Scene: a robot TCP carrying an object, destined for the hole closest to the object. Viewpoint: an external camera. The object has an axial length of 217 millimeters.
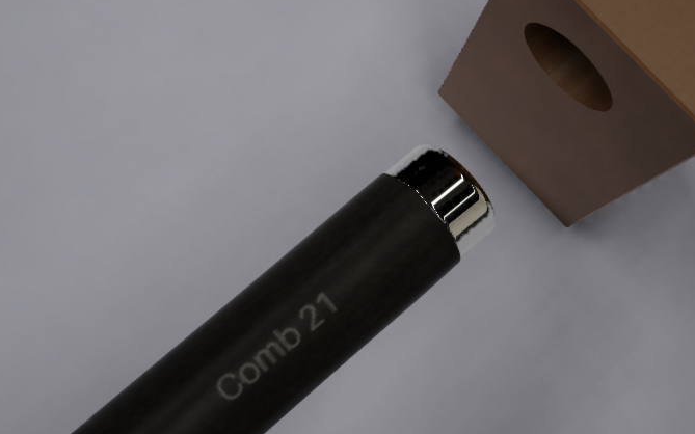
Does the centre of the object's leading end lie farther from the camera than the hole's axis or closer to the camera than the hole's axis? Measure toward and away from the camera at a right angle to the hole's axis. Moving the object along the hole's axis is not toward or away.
farther
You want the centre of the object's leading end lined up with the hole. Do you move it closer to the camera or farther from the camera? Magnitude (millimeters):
2.6 mm closer
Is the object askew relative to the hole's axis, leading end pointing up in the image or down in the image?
down
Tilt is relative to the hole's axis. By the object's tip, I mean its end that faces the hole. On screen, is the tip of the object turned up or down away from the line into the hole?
down
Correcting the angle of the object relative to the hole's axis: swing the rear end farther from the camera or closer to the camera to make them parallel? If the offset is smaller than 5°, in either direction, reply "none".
farther
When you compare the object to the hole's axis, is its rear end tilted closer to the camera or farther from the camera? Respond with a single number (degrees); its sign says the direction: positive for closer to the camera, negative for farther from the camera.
+7
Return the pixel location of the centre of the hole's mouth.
[567, 67]
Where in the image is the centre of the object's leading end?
[460, 183]
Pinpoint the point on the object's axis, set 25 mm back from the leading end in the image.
[347, 281]
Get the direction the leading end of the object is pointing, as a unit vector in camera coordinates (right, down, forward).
[0.75, -0.61, 0.28]
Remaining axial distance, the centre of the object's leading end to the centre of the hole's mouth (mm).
25.9 mm
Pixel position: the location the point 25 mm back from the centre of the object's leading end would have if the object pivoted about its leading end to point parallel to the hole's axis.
[349, 287]
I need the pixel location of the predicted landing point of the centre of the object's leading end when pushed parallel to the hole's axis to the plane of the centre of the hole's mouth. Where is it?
[572, 80]
